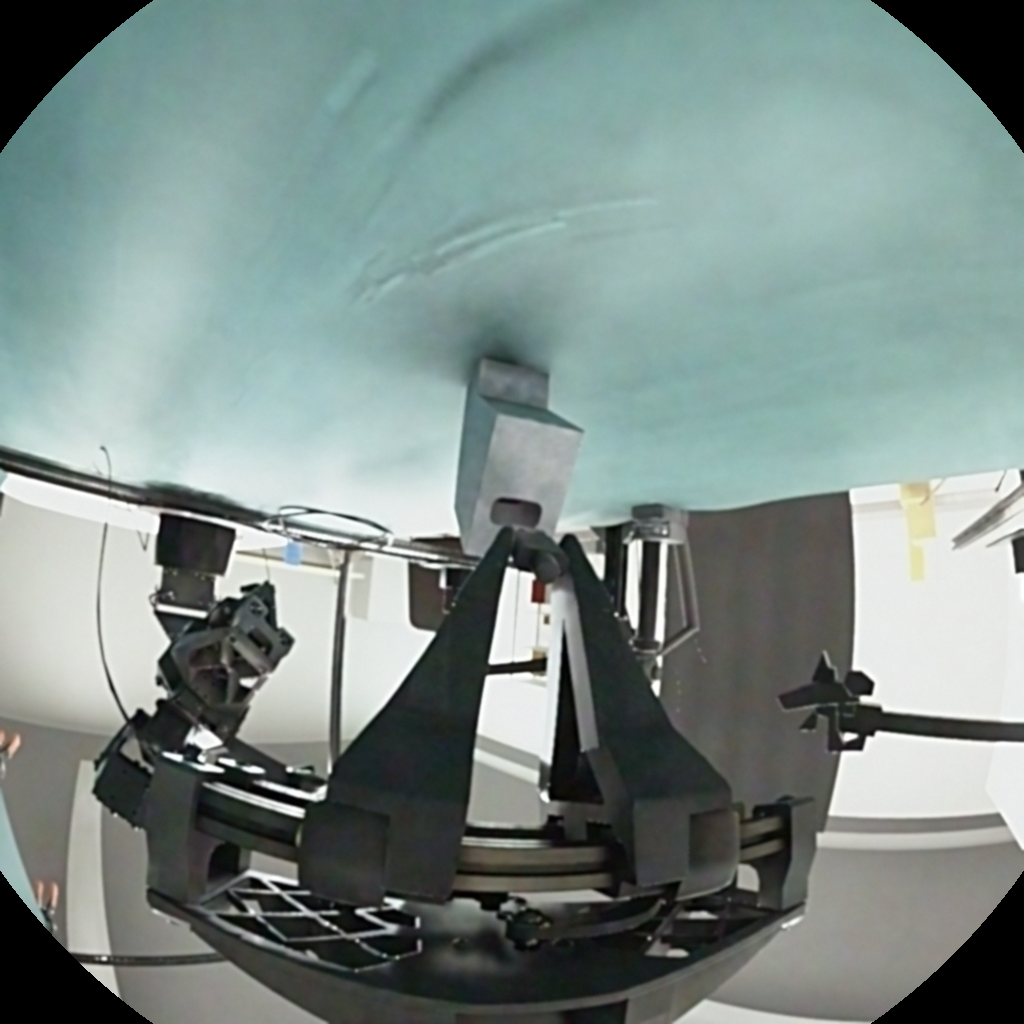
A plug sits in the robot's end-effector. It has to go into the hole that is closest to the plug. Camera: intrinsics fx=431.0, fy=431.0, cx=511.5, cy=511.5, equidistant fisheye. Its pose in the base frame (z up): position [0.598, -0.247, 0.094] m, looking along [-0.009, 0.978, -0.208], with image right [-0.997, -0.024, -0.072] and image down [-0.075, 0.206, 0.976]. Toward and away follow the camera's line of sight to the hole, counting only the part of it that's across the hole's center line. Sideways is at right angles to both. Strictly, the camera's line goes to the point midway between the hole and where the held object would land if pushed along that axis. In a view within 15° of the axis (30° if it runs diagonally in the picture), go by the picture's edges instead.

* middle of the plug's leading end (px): [525, 533]
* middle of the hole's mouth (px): [516, 513]
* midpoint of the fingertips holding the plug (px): [532, 554]
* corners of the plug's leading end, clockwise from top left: [509, 523], [545, 530], [541, 543], [506, 536]
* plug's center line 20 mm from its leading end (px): [535, 552]
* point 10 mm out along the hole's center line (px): [523, 526]
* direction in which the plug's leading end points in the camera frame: [-0.11, -0.21, 0.97]
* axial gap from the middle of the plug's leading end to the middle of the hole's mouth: 3.8 mm
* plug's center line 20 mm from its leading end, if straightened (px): [543, 563]
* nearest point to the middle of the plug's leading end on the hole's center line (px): [519, 518]
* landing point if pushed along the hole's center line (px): [522, 528]
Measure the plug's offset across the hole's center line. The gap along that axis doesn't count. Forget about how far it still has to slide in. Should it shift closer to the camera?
Yes
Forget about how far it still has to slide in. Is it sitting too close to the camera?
No
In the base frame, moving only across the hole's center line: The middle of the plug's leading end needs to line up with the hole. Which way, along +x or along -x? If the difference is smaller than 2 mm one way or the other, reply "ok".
+x
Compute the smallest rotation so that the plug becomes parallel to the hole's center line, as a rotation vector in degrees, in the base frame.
[-10, -2, -7]
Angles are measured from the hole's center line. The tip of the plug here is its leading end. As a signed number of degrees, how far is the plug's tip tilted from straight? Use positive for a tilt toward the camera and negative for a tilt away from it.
-13°
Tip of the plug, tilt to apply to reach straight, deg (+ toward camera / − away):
13°
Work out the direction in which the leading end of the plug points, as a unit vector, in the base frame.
[0.12, 0.91, -0.40]
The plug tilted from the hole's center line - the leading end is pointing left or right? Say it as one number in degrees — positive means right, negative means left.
0
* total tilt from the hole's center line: 13°
